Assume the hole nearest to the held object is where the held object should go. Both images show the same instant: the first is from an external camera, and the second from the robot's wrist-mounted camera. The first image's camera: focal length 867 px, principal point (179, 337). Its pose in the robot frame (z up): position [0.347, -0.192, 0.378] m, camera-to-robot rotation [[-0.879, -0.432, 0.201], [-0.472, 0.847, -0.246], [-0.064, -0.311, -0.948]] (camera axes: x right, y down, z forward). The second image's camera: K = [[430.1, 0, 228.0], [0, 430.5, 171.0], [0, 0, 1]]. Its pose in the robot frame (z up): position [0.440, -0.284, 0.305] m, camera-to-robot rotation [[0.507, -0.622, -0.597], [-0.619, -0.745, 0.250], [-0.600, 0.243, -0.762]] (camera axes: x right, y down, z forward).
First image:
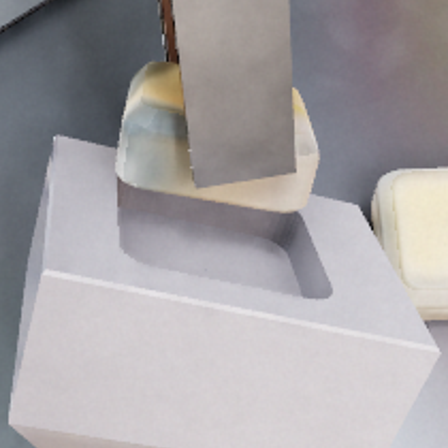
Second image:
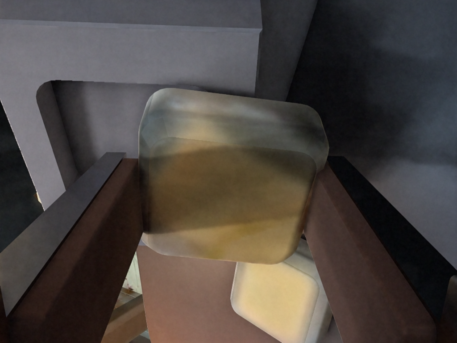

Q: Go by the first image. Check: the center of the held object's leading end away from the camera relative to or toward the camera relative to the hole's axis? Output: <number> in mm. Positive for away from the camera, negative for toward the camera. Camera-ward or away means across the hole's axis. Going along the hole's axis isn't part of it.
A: +19

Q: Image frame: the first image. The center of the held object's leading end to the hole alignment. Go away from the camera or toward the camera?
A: Toward

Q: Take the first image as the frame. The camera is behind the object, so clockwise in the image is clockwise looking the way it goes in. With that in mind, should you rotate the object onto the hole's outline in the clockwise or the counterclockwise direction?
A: Rotate it in the counterclockwise direction.

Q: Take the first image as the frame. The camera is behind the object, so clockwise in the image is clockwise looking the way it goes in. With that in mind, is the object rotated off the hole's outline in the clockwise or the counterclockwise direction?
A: It's rotated off in the clockwise direction.

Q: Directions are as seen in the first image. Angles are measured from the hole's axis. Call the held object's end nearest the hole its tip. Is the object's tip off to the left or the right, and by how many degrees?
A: The right, 6°
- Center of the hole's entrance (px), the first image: (219, 229)
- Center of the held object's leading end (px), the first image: (210, 164)
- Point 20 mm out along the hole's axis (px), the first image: (258, 116)
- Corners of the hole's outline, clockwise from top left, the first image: (114, 163), (297, 205), (340, 305), (120, 260)
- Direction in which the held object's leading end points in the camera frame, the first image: [-0.17, 0.82, 0.54]
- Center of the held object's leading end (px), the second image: (226, 165)
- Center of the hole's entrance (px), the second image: (135, 154)
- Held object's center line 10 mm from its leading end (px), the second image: (226, 197)
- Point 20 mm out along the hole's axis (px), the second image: (115, 227)
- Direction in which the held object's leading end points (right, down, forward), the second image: [0.00, -0.61, 0.79]
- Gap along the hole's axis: 3 mm
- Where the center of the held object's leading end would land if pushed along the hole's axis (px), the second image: (227, 156)
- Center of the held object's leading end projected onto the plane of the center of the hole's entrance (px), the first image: (205, 179)
